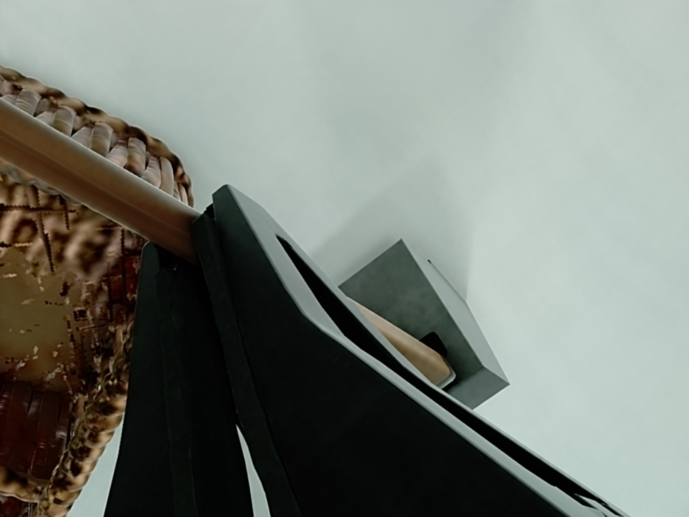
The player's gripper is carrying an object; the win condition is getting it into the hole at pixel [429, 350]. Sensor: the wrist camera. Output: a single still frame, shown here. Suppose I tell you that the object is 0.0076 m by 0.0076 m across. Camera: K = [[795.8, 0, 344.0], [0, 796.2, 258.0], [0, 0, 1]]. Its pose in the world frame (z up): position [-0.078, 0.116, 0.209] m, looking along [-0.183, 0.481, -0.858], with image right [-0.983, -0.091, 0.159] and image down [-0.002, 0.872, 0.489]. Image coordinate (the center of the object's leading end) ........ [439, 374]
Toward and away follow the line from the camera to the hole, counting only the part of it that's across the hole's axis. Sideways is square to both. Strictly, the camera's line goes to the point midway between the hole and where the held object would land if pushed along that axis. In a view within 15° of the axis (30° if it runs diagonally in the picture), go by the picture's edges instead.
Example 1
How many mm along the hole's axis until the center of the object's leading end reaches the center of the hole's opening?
3 mm

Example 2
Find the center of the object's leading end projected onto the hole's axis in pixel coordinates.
[424, 347]

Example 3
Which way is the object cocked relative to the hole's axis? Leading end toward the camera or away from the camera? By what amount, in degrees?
away, 1 degree

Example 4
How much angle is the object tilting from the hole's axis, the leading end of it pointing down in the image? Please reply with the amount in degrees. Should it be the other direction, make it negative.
0

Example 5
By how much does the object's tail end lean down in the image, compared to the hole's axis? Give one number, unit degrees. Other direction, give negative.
0

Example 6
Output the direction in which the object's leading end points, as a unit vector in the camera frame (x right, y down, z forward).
[0.43, 0.31, 0.85]

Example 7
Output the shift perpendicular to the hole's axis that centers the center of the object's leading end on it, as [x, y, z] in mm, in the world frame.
[2.5, -3.2, -7.2]

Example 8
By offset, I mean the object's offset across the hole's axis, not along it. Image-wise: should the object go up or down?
Up

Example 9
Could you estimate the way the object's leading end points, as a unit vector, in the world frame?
[-0.58, 0.64, -0.51]

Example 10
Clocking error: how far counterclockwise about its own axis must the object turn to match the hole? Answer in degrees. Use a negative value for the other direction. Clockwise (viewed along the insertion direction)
-2

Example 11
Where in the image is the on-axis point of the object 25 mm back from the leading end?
[403, 354]

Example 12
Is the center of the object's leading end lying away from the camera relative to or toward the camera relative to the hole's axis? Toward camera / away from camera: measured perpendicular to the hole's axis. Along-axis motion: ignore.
toward

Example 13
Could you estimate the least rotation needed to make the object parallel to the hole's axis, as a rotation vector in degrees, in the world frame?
[1, 1, 0]

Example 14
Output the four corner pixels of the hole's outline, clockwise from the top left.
[409, 347], [434, 329], [449, 354], [424, 372]
